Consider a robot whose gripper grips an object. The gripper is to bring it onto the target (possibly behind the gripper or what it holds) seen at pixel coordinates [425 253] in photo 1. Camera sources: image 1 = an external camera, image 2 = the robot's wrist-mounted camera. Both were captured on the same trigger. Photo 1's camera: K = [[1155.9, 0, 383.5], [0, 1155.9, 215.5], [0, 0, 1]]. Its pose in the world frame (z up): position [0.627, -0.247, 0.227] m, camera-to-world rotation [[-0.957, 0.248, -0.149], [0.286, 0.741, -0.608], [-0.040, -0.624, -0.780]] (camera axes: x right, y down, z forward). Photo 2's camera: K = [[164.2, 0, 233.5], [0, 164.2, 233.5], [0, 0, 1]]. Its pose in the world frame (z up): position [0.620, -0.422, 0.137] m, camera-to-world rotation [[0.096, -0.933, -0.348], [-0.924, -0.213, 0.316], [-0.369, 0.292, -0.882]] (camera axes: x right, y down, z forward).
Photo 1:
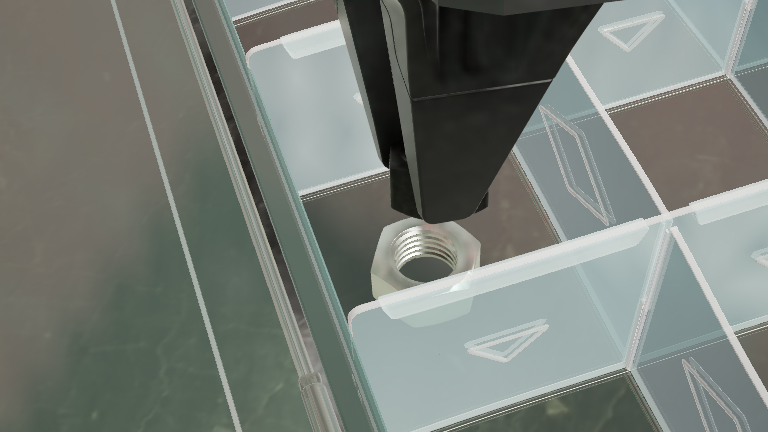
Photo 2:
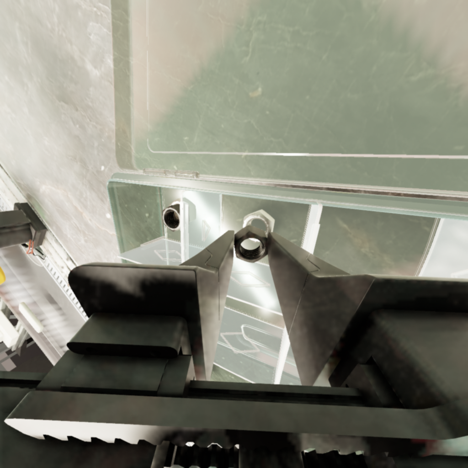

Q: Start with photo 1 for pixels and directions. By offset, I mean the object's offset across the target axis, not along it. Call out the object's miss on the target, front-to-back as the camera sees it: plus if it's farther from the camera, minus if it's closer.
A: +1.7 mm
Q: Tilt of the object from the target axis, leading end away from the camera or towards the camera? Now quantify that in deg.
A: 22° towards
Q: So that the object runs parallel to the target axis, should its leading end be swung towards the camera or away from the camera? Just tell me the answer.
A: away
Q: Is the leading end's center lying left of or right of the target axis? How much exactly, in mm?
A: 3.1 mm right
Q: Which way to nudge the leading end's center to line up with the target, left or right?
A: left
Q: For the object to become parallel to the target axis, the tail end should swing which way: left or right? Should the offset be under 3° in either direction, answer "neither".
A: neither
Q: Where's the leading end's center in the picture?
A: [439, 198]
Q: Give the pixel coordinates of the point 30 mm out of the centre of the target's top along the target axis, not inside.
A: [424, 167]
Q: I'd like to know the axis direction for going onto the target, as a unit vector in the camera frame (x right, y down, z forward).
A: [0.04, 0.62, 0.78]
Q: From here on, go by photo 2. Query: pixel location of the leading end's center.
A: [250, 239]
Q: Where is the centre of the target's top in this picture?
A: [256, 228]
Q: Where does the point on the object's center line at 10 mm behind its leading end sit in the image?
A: [251, 247]
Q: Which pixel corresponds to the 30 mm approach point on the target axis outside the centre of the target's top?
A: [244, 240]
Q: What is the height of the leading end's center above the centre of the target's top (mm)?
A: 17.7
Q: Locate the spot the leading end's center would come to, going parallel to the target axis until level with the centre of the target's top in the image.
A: [256, 232]
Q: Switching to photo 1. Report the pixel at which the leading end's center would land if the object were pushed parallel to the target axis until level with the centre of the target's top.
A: [439, 247]
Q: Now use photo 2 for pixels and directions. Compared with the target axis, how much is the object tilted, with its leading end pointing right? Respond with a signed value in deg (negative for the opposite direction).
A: -20
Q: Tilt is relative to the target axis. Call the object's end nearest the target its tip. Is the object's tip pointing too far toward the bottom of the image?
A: No
